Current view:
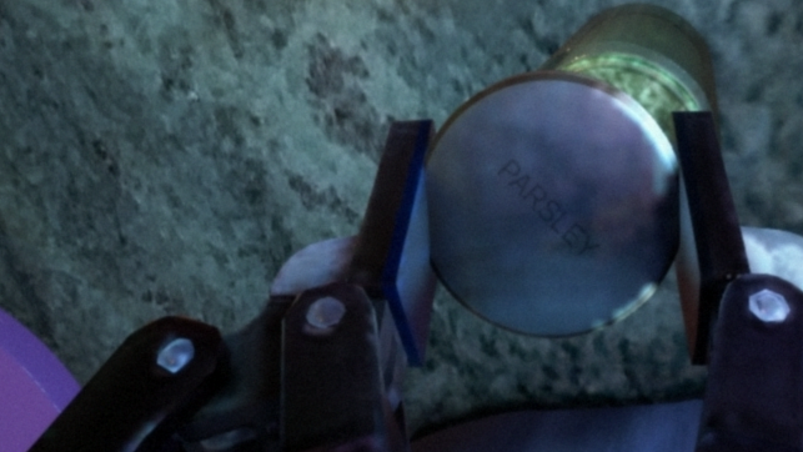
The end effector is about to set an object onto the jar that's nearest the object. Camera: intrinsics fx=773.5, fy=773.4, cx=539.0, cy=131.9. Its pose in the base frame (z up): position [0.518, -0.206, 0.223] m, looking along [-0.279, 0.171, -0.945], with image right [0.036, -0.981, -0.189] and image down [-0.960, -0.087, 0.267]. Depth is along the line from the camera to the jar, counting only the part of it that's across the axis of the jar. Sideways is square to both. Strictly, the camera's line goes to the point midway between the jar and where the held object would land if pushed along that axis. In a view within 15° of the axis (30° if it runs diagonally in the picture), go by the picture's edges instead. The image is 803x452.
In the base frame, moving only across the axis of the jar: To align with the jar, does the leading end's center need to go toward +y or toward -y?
-y
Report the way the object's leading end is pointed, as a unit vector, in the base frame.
[-0.17, 0.13, -0.98]
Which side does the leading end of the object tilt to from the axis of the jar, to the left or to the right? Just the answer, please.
left
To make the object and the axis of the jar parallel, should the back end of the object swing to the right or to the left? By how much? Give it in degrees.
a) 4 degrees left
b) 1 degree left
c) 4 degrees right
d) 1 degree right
a
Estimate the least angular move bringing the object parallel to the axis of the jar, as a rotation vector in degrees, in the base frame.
[-7, -10, 0]
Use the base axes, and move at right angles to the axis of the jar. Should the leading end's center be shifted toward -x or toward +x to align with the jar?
+x
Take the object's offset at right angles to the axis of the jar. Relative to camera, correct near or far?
Near
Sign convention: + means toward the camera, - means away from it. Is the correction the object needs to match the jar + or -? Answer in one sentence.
The correction is +.
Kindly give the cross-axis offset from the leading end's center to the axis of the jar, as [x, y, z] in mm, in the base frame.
[3.2, -8.4, 0.0]
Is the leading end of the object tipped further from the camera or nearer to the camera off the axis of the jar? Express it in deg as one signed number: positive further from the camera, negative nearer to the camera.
12
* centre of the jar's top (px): (607, 159)
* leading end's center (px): (552, 194)
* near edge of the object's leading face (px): (599, 78)
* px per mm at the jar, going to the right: 5.2
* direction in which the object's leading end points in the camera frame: [0.05, -0.11, 0.99]
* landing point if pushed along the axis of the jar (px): (563, 171)
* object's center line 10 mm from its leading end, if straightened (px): (541, 214)
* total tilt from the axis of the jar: 12 degrees
